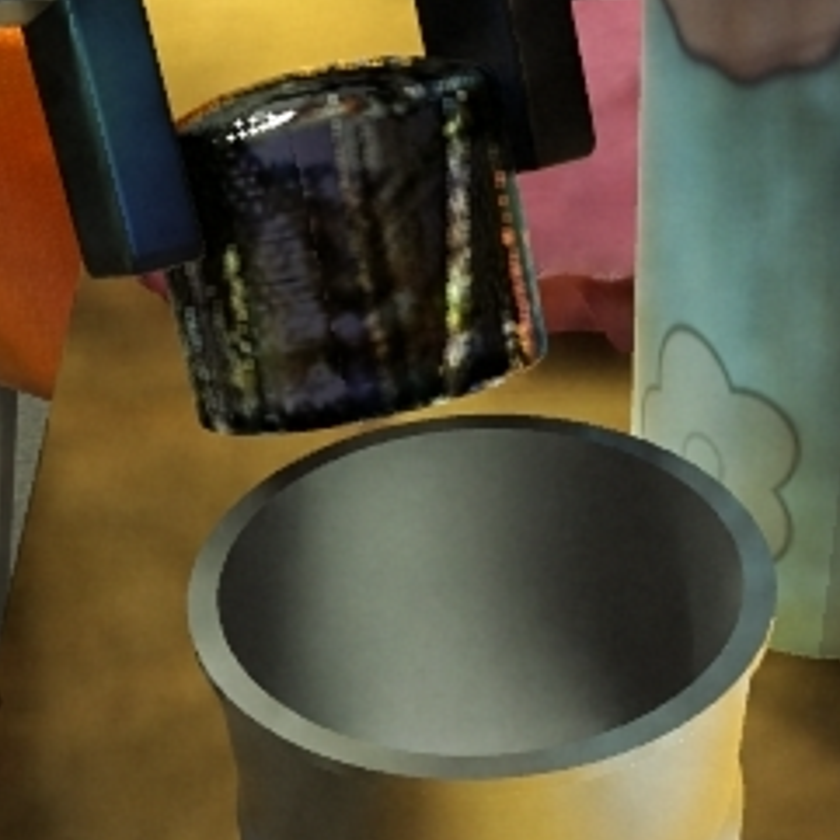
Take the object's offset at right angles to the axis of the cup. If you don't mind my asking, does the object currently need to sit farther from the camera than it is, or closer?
closer

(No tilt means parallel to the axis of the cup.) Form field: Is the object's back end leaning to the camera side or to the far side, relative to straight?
The back end leans 21° to the far side.

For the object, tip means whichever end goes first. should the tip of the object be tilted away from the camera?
yes

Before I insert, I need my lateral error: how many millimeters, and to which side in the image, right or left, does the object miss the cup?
9 mm, left

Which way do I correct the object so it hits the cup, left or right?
right

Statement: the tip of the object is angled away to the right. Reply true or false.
true
